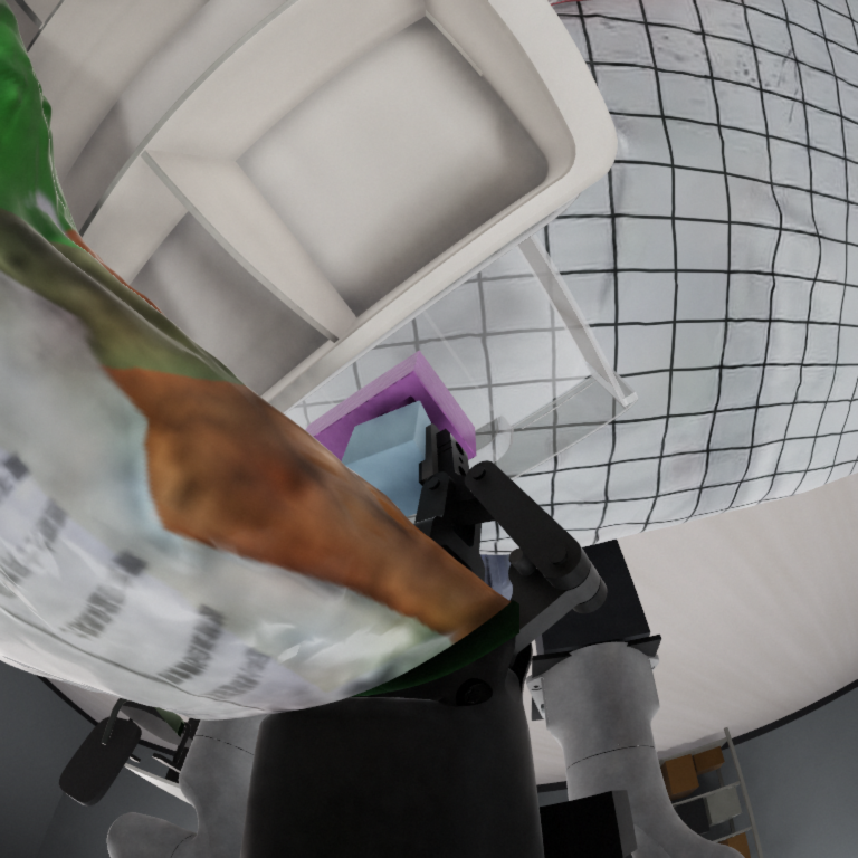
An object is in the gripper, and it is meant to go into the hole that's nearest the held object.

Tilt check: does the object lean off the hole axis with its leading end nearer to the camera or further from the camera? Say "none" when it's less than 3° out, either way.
none

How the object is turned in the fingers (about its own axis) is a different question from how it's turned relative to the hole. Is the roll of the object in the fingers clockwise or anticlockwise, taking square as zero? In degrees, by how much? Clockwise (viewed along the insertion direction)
9° clockwise

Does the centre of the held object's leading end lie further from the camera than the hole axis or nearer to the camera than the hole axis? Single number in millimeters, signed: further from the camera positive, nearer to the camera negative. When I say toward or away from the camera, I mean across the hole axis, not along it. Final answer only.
-4.1

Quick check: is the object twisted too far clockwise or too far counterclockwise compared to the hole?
clockwise
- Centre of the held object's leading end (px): (402, 442)
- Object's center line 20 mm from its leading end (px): (398, 465)
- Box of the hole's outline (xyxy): [353, 395, 453, 481]
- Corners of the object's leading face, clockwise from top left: (354, 426), (419, 399), (450, 458), (387, 480)
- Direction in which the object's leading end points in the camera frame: [0.05, -0.50, 0.87]
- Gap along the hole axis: 8.3 mm
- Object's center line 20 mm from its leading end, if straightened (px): (397, 464)
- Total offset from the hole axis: 4.1 mm
